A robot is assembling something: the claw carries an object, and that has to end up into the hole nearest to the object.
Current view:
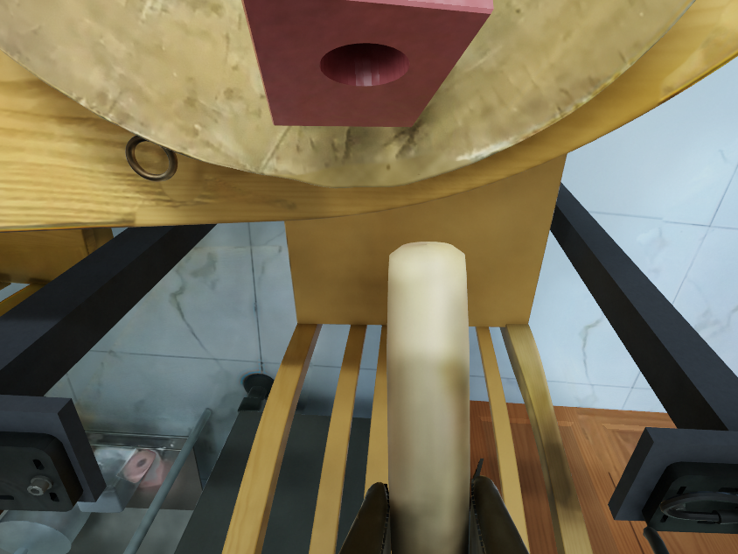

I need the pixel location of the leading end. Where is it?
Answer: (427, 244)

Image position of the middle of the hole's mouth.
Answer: (365, 66)

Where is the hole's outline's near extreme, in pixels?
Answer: (360, 43)

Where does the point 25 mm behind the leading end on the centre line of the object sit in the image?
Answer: (428, 375)

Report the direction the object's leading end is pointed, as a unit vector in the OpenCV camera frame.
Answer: [-0.01, -0.99, -0.17]

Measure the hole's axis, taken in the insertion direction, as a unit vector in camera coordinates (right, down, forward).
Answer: [-0.08, -0.99, 0.08]

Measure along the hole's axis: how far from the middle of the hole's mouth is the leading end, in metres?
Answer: 0.0346 m

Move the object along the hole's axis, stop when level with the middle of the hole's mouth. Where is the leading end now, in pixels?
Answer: (411, 56)

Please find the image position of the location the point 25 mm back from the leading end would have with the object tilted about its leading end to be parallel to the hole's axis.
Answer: (439, 388)

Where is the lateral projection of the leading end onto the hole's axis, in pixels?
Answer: (379, 249)

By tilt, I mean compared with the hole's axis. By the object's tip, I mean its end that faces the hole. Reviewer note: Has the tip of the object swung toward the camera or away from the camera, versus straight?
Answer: The tip has swung 14° toward the camera.

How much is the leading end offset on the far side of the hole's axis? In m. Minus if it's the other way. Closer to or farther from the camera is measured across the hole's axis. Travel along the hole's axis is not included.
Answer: -0.0029

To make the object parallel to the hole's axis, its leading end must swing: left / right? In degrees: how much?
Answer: 3° left

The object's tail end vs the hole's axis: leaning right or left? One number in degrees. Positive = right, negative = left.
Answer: -3
